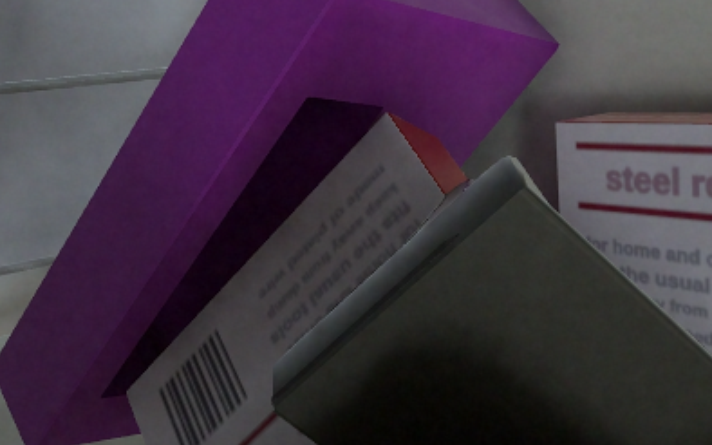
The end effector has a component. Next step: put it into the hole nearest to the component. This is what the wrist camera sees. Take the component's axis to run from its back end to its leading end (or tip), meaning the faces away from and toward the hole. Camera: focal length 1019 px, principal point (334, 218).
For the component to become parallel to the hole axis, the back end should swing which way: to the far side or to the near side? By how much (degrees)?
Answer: Far side, 7 deg
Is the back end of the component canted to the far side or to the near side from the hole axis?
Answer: Near side
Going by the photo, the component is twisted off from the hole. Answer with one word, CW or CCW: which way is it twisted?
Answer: CW
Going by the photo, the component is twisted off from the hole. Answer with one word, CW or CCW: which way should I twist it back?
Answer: CCW
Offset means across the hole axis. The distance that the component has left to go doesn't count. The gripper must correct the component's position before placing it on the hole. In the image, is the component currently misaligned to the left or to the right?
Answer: To the right
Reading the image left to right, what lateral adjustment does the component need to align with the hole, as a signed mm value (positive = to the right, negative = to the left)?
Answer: -5.1 mm
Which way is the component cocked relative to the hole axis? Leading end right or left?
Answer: Right
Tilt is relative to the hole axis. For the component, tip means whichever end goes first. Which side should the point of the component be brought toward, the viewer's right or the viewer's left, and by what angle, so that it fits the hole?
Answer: The viewer's left, 4°
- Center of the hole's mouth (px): (232, 262)
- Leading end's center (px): (274, 269)
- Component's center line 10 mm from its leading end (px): (299, 316)
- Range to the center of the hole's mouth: 16.5 cm
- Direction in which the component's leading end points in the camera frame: [-0.41, -0.70, 0.58]
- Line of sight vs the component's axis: 55 deg
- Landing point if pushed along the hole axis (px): (260, 246)
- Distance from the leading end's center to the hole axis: 5.1 mm
